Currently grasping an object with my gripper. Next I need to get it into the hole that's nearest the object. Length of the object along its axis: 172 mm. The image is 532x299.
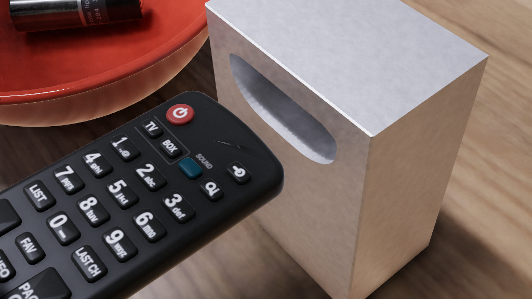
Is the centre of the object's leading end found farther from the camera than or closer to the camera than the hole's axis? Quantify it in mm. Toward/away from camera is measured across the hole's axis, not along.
farther, 6.7 mm
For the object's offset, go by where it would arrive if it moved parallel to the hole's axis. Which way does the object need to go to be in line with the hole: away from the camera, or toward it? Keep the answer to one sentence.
It needs to go toward the camera.
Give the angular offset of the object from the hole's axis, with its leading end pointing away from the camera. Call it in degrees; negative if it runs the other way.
0
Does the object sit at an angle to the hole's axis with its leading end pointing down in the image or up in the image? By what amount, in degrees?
up, 1°
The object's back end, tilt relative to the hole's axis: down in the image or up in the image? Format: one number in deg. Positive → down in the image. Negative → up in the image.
+1
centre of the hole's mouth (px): x=279, y=112
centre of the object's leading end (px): x=247, y=134
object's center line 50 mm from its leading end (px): x=97, y=233
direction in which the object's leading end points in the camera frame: [0.77, -0.52, 0.38]
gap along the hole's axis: 9.2 mm
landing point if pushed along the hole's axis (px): x=272, y=119
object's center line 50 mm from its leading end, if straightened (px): x=95, y=231
